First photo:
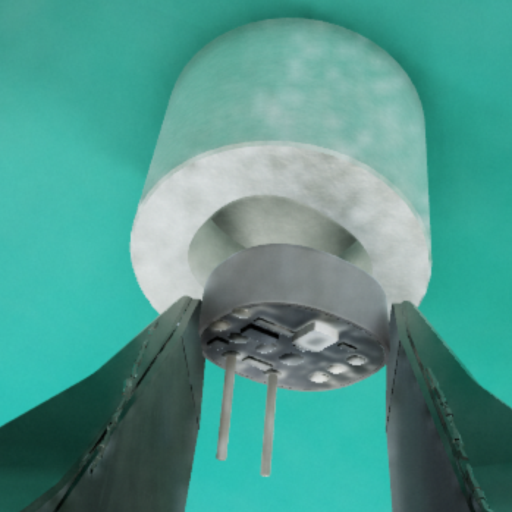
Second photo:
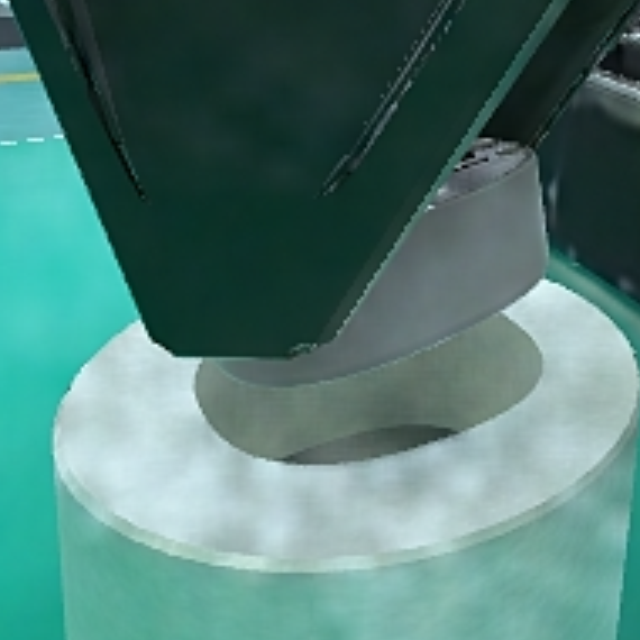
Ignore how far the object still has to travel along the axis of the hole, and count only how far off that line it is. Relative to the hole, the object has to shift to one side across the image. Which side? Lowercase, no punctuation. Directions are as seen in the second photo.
left

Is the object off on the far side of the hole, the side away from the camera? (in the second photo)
No

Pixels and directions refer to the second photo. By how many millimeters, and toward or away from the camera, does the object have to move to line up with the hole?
4 mm away from the camera.

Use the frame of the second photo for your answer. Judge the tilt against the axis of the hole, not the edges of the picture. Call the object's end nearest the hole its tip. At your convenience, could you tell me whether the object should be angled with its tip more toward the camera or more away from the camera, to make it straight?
Away

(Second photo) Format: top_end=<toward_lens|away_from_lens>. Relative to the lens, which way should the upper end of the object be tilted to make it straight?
top_end=toward_lens

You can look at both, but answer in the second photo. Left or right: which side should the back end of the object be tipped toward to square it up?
Right

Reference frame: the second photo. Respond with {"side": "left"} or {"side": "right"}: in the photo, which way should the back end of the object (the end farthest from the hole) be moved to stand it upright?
{"side": "right"}

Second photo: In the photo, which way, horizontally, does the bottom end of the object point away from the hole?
Right
